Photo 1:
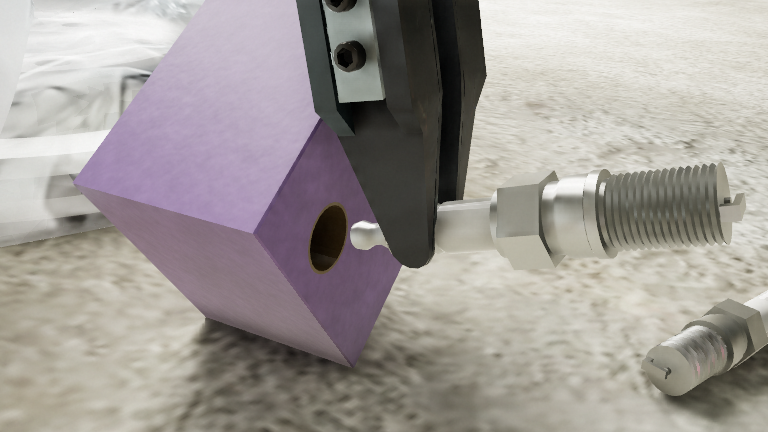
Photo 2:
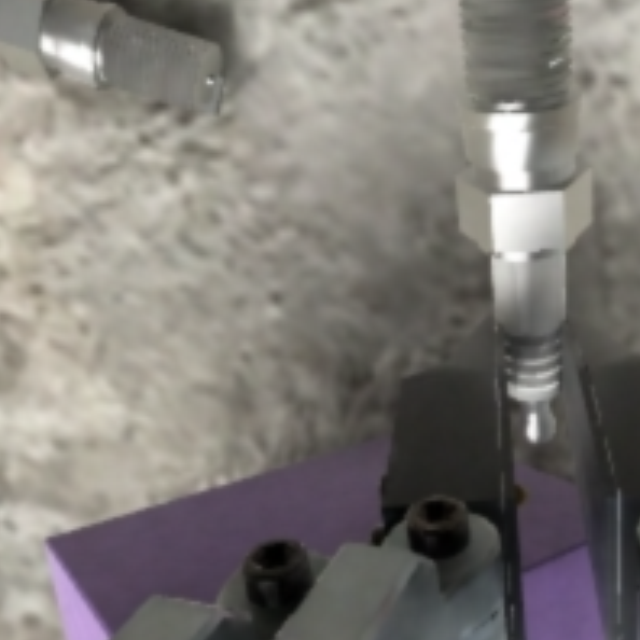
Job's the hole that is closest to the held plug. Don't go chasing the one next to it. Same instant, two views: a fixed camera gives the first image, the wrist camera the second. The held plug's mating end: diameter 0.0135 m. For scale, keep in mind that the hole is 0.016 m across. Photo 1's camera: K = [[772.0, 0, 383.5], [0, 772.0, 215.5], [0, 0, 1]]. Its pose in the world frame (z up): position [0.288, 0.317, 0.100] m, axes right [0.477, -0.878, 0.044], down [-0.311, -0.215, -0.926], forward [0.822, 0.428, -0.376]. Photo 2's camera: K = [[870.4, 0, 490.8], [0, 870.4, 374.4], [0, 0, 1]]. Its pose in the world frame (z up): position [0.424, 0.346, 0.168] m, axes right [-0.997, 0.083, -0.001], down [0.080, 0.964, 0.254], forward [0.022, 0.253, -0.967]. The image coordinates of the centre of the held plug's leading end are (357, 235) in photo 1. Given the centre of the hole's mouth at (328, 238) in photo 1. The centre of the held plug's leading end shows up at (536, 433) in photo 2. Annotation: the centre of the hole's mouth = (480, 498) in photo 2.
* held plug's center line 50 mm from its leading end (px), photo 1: (586, 215)
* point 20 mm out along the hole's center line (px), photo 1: (403, 258)
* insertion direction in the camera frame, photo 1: [-0.88, -0.22, 0.43]
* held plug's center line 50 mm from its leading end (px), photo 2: (521, 126)
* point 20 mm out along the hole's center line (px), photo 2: (470, 388)
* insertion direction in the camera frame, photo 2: [0.08, 0.96, 0.25]
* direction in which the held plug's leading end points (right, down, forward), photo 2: [0.07, 0.83, 0.55]
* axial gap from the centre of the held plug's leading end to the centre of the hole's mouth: 13.7 mm
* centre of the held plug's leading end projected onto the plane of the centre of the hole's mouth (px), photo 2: (542, 511)
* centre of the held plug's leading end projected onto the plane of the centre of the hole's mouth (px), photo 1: (304, 221)

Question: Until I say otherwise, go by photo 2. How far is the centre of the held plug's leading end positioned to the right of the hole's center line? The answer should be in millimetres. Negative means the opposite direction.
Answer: 10.4

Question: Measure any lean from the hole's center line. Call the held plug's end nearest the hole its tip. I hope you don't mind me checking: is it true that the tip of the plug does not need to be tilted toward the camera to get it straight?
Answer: No

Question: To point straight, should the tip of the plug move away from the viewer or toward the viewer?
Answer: toward

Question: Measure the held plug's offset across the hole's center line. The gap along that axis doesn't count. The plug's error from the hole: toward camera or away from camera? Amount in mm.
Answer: Toward camera, 8.0 mm.

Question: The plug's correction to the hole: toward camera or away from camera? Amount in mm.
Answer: Away from camera, 8.0 mm.

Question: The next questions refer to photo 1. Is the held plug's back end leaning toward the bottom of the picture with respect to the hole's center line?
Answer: no

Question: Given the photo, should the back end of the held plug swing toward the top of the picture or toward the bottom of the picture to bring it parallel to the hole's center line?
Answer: down
